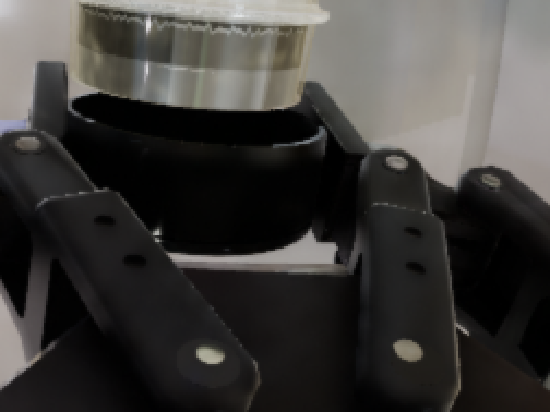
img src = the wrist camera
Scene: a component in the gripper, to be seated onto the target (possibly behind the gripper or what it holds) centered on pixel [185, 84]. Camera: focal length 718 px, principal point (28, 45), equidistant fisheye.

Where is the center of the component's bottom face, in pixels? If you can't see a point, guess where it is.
(195, 113)

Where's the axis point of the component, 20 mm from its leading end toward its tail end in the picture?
(184, 206)

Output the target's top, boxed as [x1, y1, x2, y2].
[69, 64, 300, 111]

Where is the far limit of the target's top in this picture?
(188, 68)

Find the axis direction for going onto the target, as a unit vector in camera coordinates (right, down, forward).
[0.07, -0.99, -0.13]

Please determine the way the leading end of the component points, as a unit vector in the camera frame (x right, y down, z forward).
[0.07, -0.99, -0.12]

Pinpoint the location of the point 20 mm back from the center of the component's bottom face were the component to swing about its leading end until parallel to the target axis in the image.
(183, 205)

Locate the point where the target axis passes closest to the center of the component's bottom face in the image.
(182, 109)

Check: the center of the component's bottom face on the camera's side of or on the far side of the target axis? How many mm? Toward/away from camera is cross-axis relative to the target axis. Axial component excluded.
Unclear from this view: probably between 13 mm to the camera's side and 1 mm to the camera's side. A closer look or another angle would help.

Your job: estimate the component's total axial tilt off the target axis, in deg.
1 degree
